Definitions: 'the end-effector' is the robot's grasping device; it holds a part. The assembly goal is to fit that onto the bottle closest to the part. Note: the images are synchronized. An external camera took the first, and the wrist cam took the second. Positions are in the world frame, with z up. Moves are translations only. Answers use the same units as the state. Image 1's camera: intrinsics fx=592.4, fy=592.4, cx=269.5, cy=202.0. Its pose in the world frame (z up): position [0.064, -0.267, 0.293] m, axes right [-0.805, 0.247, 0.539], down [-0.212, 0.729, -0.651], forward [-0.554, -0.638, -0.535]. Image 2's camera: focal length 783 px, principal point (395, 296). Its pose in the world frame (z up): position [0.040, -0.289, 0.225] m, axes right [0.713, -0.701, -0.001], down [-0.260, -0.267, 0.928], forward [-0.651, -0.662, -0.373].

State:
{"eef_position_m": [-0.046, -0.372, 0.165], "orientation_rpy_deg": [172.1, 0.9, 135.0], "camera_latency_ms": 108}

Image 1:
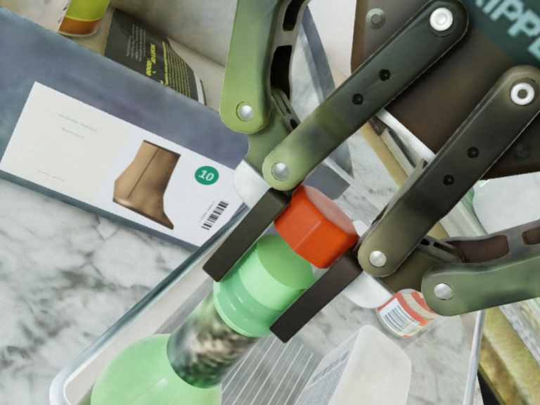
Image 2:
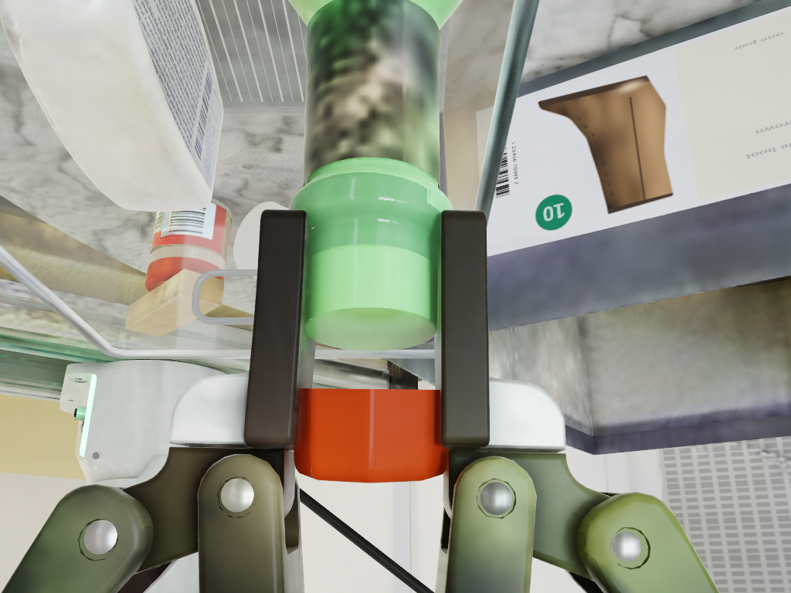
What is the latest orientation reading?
[172.1, 0.9, 135.0]
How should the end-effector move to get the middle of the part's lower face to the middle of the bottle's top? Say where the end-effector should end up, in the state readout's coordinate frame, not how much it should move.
[-0.046, -0.372, 0.155]
